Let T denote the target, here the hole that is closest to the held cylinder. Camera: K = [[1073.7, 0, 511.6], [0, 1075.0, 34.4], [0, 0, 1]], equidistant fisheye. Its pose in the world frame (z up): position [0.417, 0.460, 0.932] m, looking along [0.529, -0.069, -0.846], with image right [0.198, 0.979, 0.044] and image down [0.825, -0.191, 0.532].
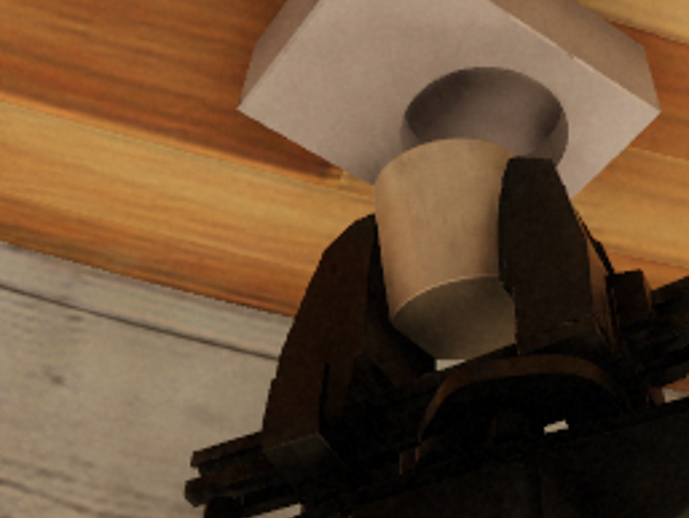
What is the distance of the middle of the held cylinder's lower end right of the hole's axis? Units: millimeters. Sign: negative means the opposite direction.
-6.9

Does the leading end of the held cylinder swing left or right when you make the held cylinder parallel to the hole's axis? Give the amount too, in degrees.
right, 8 deg

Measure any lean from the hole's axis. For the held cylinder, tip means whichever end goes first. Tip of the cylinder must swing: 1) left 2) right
2

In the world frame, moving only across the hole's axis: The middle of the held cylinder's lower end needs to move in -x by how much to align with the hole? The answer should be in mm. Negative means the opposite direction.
+0.5

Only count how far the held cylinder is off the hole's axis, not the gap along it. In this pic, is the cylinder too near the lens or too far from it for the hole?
Too far

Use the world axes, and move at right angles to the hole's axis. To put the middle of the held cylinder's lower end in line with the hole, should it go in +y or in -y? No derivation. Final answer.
+y

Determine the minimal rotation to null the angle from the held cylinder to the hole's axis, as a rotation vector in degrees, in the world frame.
[5, -14, 0]

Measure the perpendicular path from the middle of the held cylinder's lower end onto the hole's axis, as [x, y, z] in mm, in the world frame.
[-0.5, 7.1, 0.0]

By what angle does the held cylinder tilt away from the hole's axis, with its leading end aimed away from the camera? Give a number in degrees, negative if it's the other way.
-13

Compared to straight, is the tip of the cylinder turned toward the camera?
Yes

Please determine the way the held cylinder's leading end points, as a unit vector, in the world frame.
[-0.25, -0.08, -0.97]

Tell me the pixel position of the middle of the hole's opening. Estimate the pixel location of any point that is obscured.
(484, 136)

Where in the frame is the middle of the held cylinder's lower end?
(448, 185)

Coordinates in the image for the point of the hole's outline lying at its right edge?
(568, 135)

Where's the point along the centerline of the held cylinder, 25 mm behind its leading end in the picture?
(469, 300)

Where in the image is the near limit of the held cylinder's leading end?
(449, 136)

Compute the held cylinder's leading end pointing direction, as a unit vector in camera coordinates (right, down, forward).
[-0.17, -0.70, 0.69]

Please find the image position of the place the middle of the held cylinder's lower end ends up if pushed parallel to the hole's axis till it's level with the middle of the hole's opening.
(449, 145)

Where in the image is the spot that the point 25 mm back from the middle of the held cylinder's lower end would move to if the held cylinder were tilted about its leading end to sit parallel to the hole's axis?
(448, 281)
